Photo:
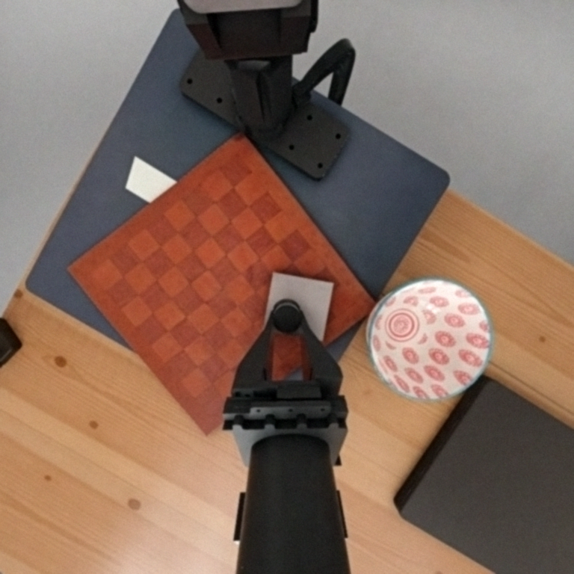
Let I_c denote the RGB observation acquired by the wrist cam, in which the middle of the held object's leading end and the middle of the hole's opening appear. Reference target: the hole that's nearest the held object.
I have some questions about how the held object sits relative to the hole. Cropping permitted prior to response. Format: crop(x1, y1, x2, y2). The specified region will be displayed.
crop(240, 260, 340, 360)
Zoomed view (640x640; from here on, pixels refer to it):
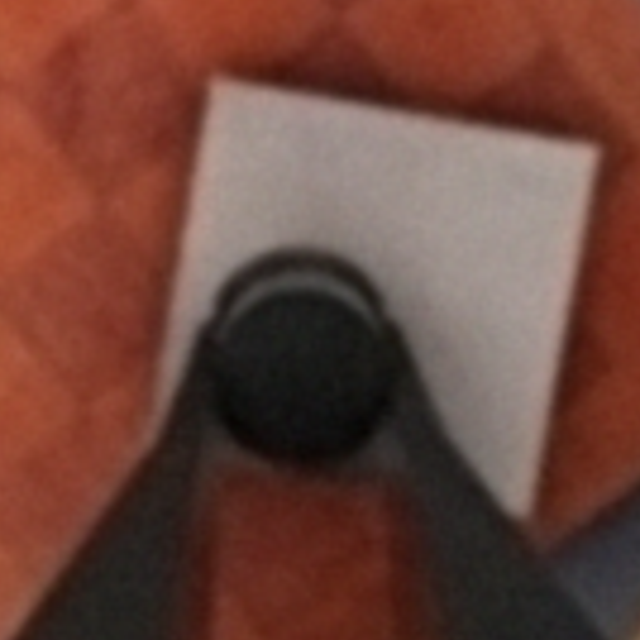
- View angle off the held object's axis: 11 deg
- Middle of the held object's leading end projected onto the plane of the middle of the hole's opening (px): [300, 349]
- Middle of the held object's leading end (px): [300, 351]
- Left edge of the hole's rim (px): [206, 338]

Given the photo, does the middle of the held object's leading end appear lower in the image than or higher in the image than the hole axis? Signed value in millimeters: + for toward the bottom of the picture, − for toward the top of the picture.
1.9

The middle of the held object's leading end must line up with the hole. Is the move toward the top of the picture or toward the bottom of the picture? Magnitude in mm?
Up, 1.9 mm

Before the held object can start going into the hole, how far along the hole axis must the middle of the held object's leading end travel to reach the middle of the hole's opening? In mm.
Hard to tell from nearly end-on: about 0 to 19 mm. A look from the side would settle it.
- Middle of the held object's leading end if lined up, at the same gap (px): [298, 340]
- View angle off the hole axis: 11 deg
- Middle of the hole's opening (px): [298, 338]
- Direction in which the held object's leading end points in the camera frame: [0.00, -0.04, 1.00]
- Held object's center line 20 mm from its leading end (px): [300, 376]
